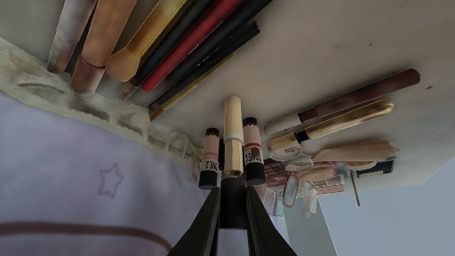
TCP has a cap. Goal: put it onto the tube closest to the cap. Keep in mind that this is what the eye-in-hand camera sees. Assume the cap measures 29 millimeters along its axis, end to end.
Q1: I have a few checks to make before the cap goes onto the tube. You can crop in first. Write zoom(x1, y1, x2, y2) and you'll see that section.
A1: zoom(190, 140, 290, 240)
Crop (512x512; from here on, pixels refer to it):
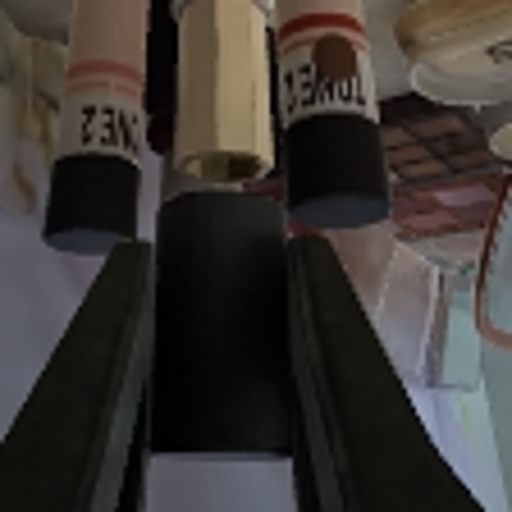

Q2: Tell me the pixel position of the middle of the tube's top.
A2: (224, 168)

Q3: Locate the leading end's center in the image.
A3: (221, 210)

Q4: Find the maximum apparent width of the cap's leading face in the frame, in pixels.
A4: 130 px

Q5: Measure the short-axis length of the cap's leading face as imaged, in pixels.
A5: 42 px

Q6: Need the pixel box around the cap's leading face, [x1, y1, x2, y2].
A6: [156, 187, 286, 229]

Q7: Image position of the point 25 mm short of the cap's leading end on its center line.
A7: (222, 417)

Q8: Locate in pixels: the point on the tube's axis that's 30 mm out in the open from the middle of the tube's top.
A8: (228, 412)

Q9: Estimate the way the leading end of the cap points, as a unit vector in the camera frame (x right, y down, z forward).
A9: [0.02, -0.79, 0.62]

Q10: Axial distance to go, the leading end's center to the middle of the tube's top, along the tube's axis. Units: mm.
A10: 5 mm

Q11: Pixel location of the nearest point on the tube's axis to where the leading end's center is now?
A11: (224, 206)

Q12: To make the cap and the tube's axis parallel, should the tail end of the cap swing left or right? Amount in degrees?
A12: 0°

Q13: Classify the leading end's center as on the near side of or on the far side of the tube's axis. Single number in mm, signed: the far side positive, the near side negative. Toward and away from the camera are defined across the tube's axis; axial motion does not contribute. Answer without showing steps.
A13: 2
